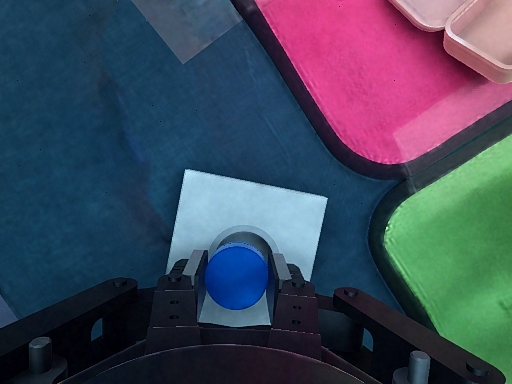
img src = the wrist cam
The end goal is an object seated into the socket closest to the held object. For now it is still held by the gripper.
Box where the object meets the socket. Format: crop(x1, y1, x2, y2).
crop(190, 200, 310, 320)
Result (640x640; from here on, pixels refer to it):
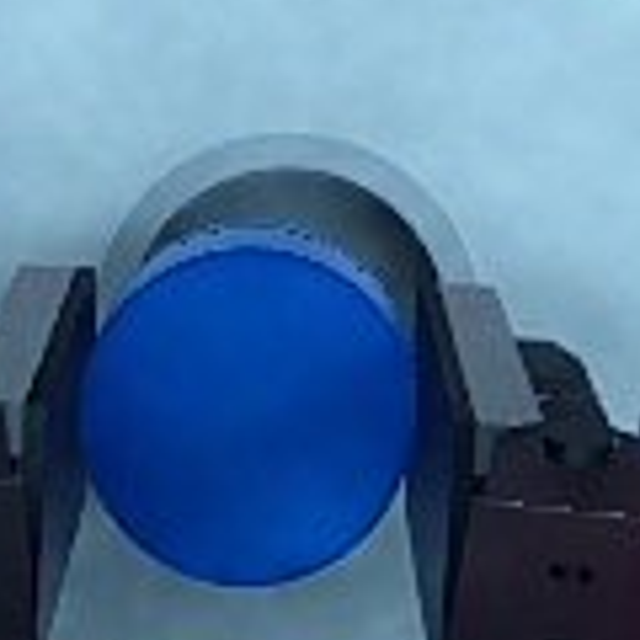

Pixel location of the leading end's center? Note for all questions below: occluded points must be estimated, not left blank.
(252, 382)

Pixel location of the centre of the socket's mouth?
(287, 325)

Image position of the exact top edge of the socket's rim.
(287, 166)

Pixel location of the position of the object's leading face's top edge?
(251, 220)

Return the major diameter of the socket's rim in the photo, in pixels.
319

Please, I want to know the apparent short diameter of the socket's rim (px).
313

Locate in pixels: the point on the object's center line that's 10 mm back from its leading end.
(251, 404)

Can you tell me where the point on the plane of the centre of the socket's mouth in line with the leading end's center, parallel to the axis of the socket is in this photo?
(257, 326)

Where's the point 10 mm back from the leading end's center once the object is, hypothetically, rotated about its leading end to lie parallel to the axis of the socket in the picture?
(249, 414)

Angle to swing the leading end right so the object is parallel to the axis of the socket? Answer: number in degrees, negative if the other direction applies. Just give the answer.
1

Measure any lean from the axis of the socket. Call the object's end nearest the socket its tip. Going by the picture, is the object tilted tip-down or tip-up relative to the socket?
tip-down

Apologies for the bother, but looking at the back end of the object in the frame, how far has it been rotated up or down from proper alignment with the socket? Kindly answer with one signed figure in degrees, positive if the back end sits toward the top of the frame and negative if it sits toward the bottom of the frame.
+5°

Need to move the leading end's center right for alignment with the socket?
yes
